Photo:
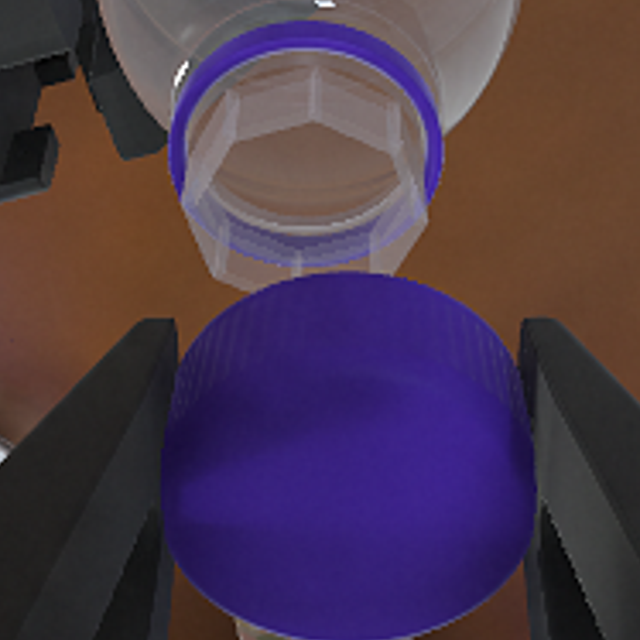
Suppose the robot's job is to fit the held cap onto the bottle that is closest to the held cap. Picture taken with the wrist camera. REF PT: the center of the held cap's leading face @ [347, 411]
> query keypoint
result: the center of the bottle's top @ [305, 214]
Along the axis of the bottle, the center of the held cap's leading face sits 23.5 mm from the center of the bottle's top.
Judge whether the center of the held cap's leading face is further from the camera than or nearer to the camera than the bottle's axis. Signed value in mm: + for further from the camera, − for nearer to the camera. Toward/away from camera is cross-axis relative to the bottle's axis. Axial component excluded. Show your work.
Leading end at [347, 411], bottle at [305, 214]
Gap along the axis ≈ 23.5 mm
Pushed straight on, it lands at [344, 237]
Its miss has a component of 22.6 px further from the camera
Scale that way ≈ 8.18 px/mm
Offset = 22.6 / 8.18 = 2.8 mm
Final answer: +2.8

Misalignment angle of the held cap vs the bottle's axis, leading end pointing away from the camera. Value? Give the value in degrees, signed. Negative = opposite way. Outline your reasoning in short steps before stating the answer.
Leading end at [347, 411]
10 mm back along its center line: [348, 506]
If it were straight, that would be at [349, 507]
The difference has a component of 1.4 px nearer to the camera
At about 9.35 px/mm, that's 1.4 / 9.35 = 0.1 mm
Its rear end leans asin(0.1 / 10) = 1° that way, so its leading end points further from the camera
Final answer: +1

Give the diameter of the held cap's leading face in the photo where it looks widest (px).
352 px

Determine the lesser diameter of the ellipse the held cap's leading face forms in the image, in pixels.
268 px

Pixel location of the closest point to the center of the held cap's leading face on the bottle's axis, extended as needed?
[300, 386]
